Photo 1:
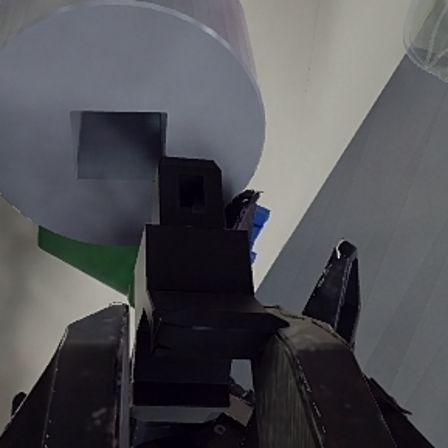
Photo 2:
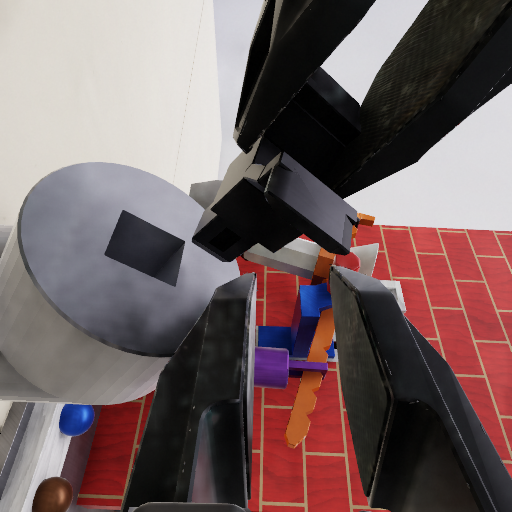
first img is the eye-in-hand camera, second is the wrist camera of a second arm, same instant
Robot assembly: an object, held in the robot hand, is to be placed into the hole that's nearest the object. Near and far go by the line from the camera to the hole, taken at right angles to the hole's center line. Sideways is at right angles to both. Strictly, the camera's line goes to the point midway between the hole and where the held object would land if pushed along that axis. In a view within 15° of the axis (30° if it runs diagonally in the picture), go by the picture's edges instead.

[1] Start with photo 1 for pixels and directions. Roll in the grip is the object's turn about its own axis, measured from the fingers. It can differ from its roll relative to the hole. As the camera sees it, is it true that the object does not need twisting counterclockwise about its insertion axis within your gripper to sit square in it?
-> No
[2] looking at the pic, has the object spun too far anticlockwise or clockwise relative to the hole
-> clockwise
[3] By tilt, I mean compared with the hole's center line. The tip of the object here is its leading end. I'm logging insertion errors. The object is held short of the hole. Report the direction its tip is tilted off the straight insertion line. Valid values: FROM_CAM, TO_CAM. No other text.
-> TO_CAM
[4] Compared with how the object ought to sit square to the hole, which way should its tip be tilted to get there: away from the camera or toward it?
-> Away from the camera
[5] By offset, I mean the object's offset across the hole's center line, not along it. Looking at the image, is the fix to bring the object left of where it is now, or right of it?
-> The fix is to bring it left.
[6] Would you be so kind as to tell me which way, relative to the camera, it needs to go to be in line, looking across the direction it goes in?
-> Away from the camera
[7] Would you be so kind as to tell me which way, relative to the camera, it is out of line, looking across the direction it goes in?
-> Toward the camera
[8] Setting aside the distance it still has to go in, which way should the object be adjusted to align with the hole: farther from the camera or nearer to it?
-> Farther
